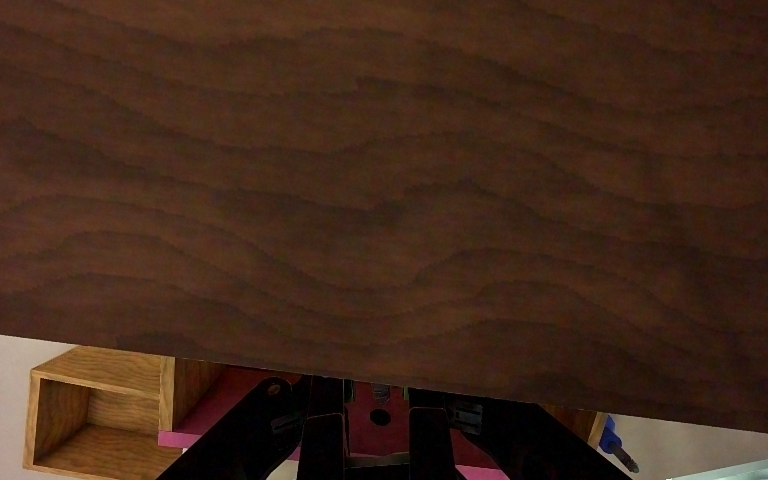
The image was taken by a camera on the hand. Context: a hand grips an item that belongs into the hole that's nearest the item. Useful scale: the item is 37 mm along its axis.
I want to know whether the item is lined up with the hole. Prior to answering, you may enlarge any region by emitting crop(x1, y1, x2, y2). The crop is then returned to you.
crop(320, 340, 420, 440)
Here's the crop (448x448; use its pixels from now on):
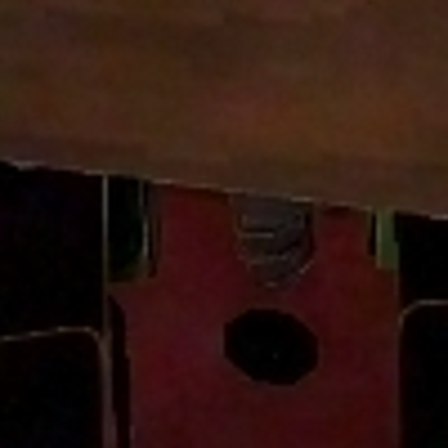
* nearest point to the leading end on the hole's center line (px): (284, 275)
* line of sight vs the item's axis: 50 deg
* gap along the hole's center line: 9 mm
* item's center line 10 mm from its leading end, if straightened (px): (291, 204)
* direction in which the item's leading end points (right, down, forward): [0.06, 0.98, 0.18]
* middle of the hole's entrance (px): (272, 340)
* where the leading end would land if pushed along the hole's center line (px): (265, 343)
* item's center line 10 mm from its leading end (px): (272, 203)
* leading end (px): (277, 277)
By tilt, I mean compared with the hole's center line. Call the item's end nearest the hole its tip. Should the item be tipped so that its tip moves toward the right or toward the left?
Its tip should move toward the left.
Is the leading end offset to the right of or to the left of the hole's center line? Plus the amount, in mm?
left, 1 mm
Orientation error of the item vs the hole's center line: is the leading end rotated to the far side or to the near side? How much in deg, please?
far side, 2 deg
